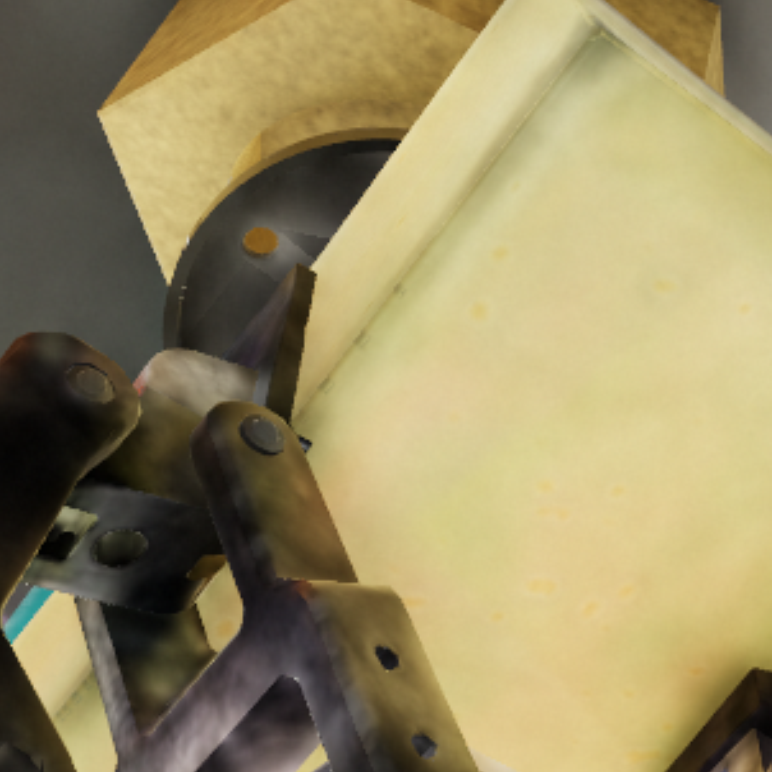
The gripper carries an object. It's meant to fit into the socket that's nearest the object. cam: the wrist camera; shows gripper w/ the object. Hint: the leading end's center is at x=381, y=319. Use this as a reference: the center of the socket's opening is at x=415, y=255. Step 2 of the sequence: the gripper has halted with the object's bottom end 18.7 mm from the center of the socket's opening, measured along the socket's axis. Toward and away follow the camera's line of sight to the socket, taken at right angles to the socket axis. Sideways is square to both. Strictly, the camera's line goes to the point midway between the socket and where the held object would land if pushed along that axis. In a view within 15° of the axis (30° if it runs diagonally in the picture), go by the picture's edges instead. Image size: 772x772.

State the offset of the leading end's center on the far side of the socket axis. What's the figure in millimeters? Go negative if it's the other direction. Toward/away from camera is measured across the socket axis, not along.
-2.8
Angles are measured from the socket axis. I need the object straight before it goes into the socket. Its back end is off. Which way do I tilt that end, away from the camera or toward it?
Away from the camera.
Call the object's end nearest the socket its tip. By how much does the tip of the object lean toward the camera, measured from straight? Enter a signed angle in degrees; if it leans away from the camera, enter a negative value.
-26.8°
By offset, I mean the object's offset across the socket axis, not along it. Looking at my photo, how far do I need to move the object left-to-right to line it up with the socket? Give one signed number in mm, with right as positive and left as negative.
+1.4 mm
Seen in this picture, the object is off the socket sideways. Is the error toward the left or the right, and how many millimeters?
Toward the left, 1.4 mm
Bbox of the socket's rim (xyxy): [224, 99, 607, 387]
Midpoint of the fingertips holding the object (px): x=494, y=434
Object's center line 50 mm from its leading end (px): x=379, y=477
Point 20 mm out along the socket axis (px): x=382, y=337
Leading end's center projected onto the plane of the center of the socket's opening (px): x=412, y=243
